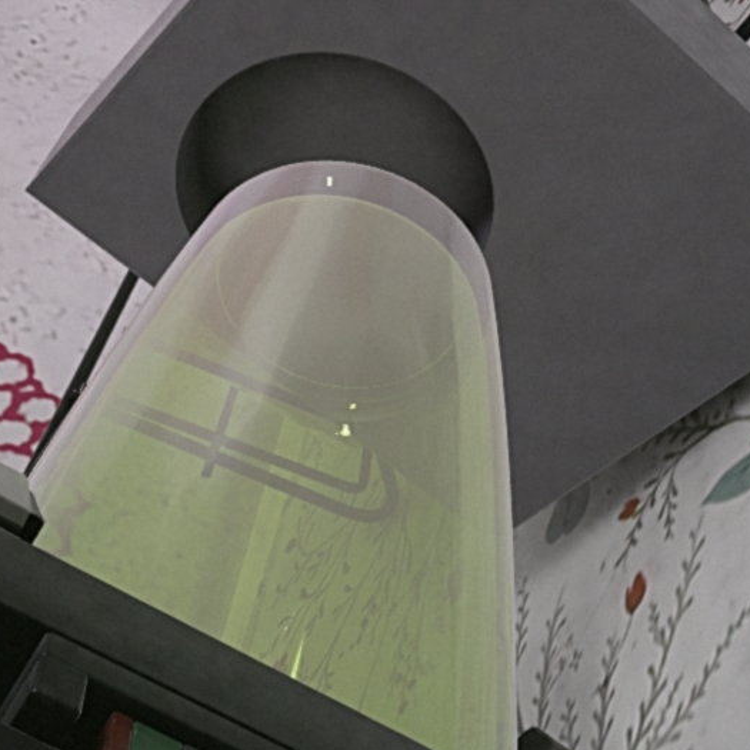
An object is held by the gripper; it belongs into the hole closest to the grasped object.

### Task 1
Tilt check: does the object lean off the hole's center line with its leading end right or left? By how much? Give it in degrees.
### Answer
0 deg
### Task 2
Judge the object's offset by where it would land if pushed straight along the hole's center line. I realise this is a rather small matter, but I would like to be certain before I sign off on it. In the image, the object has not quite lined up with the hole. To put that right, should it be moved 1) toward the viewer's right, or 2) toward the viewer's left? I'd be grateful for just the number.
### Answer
2
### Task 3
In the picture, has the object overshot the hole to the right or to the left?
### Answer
It has overshot to the right.
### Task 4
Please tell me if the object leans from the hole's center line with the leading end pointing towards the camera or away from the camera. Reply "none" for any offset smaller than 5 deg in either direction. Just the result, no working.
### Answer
none
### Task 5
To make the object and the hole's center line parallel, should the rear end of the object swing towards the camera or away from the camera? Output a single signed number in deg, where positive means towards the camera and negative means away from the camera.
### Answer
0
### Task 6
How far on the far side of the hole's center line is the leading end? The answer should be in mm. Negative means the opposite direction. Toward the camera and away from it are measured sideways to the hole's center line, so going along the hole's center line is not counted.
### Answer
0.5
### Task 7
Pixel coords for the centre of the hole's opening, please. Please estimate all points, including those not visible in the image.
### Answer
(332, 199)
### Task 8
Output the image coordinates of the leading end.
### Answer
(341, 286)
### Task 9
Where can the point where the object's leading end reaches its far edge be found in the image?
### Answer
(309, 393)
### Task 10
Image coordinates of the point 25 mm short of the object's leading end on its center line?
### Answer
(320, 365)
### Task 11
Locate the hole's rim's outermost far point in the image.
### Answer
(298, 321)
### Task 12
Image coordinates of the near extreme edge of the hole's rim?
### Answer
(371, 59)
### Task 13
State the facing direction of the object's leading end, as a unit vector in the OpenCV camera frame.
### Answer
[0.16, -0.57, 0.81]
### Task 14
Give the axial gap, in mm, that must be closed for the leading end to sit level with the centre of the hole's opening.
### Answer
28.8 mm
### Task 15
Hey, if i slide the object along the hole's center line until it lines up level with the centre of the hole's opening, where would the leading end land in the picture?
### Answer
(361, 209)
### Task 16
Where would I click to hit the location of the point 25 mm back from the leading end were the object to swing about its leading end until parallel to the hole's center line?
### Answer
(320, 364)
